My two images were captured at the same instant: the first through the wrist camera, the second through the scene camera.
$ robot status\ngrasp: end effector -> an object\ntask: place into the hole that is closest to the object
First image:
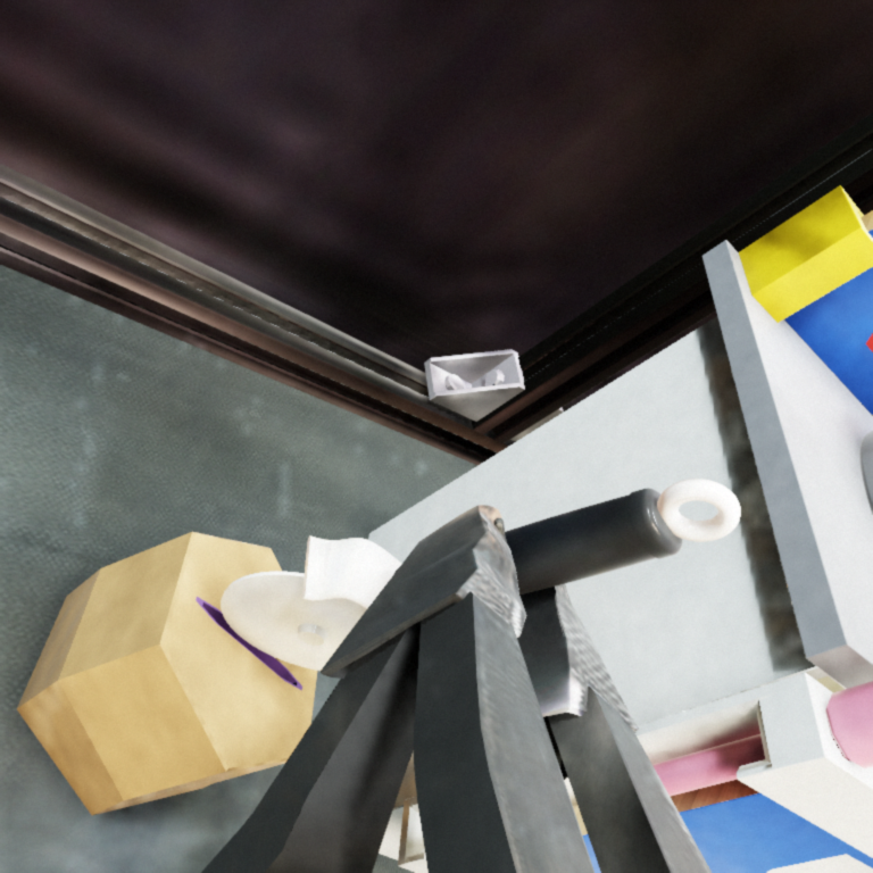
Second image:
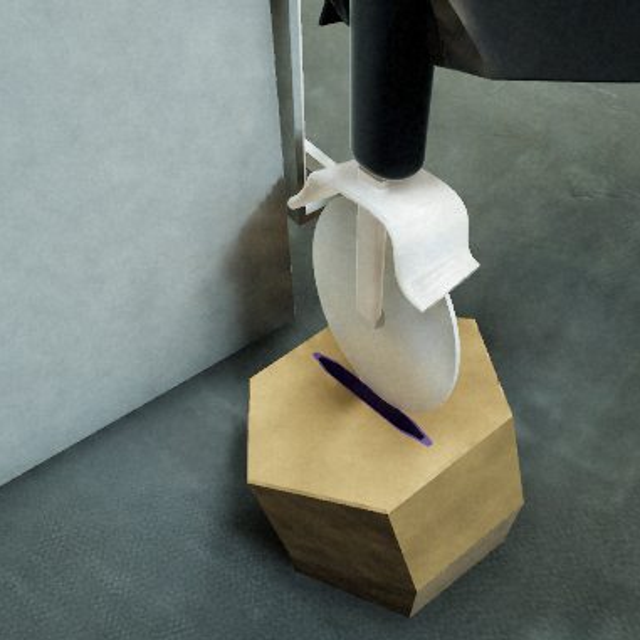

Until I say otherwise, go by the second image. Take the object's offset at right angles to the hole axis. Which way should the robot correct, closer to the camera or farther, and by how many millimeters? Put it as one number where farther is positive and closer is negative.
+1.4 mm
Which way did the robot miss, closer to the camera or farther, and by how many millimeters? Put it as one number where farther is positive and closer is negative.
-1.4 mm
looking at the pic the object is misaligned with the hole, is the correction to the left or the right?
to the left
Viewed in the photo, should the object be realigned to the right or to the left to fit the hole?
Left
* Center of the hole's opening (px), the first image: x=252, y=646
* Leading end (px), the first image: x=252, y=643
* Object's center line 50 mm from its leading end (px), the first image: x=413, y=598
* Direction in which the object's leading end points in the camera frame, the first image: [-0.77, 0.32, 0.55]
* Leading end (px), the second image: x=374, y=390
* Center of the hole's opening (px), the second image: x=366, y=394
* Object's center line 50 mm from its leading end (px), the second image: x=385, y=157
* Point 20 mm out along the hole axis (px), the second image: x=341, y=321
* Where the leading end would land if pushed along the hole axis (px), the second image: x=376, y=396
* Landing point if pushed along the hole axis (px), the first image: x=246, y=645
